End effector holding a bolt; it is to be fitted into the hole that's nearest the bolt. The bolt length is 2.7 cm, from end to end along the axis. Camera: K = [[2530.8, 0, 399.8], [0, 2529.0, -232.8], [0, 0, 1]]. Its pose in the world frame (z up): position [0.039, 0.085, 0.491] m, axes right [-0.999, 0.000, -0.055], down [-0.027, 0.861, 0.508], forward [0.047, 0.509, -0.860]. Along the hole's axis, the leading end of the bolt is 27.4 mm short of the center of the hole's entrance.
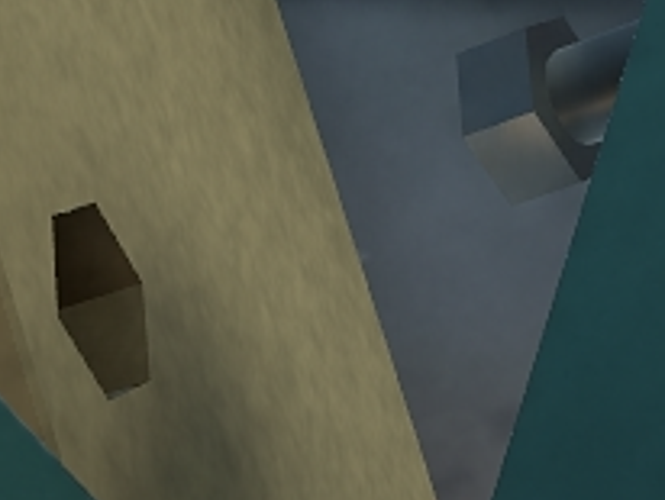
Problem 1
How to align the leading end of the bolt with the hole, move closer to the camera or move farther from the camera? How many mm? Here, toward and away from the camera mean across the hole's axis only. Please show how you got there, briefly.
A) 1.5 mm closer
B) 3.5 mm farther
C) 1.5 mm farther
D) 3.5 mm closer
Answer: Leading end at [503, 122], hole at [101, 299]
Gap along the axis ≈ 27.4 mm
Pushed straight in, it lands at [111, 251]
Its miss has a component of 23.3 px farther from the camera
Scale that way ≈ 6.7 px/mm
Offset = 23.3 / 6.7 = 3.5 mm
So: D
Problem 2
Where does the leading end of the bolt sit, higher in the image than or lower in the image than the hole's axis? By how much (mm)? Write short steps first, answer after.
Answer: Leading end at [503, 122], hole at [101, 299]
Gap along the axis ≈ 27.4 mm
Pushed straight in, it lands at [111, 251]
Its miss has a component of 42.0 px up in the image
Scale that way ≈ 15.95 px/mm
Offset = 42.0 / 15.95 = 2.6 mm
So: 2.6 mm higher
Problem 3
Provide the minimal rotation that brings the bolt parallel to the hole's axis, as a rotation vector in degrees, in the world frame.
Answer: [4, -8, -8]
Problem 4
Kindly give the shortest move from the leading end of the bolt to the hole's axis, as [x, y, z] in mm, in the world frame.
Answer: [0.0, 0.1, 4.4]
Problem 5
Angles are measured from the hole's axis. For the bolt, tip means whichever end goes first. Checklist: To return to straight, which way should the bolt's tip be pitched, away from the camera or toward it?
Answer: The tip should be pitched 12° toward the camera.
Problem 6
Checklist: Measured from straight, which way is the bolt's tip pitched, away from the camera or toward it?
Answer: The tip is pitched 12° away from the camera.
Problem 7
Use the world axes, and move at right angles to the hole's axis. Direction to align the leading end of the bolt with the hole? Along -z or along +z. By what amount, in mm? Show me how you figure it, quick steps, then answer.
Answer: Move down in the image ≈ 2.6 mm, along [-0.34, 0.73, 0.59]
Move farther from the camera ≈ -3.5 mm, along [-0.25, 0.54, -0.81]
z: 2.6 × 0.59 + -3.5 × -0.81 = 4.4 mm
So: 4.4 mm +z
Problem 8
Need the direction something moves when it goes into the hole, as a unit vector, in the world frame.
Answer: [0.91, 0.42, 0.00]
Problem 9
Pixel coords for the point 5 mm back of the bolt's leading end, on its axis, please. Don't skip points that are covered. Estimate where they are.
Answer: [572, 97]
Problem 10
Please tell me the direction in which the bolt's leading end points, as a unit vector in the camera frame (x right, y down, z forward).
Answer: [-0.82, 0.37, 0.44]
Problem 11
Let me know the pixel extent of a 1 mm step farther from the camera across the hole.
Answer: 6.9
